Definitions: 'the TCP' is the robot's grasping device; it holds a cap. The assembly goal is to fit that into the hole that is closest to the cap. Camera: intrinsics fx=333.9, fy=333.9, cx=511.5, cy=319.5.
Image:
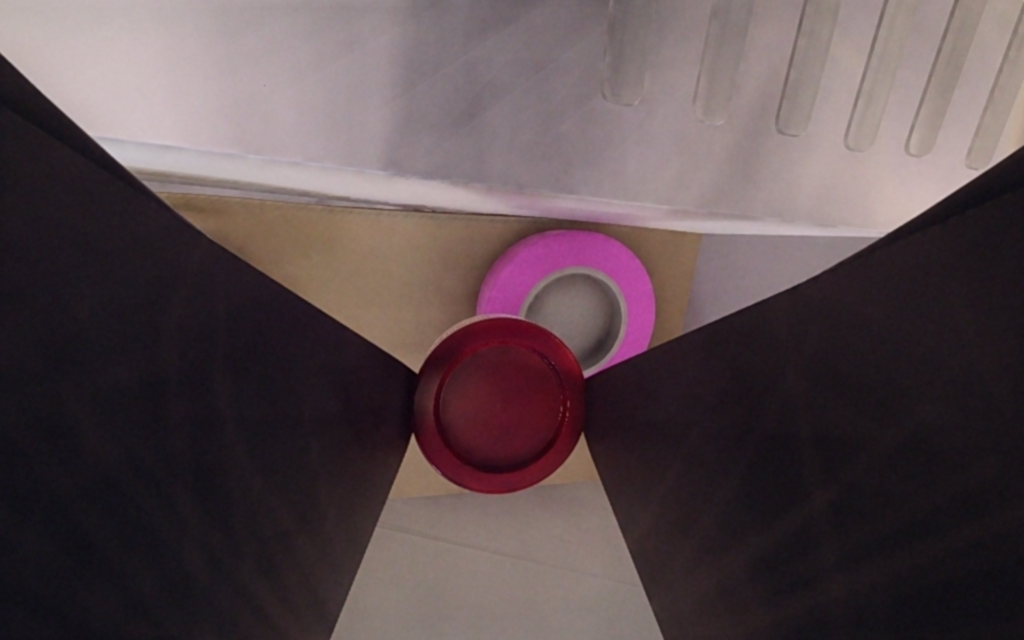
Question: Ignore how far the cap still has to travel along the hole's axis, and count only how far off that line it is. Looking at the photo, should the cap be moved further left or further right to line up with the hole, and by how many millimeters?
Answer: Further right, 42.3 mm

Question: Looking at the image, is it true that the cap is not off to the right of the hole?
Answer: Yes

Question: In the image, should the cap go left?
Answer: No

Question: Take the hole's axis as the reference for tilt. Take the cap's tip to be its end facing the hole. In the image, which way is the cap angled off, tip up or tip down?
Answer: Tip down

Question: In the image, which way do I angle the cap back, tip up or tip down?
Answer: Tip up

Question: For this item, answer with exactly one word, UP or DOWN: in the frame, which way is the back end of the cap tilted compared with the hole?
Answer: UP

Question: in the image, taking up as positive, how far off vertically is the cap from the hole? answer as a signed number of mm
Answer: -4.4 mm

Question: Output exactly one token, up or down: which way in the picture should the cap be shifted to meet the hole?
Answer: up

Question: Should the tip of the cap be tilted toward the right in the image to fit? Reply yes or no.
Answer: no

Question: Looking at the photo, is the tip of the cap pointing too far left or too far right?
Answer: It's pointing too far right.

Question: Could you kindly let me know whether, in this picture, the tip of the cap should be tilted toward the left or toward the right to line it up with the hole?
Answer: The tip should be tilted toward the left.
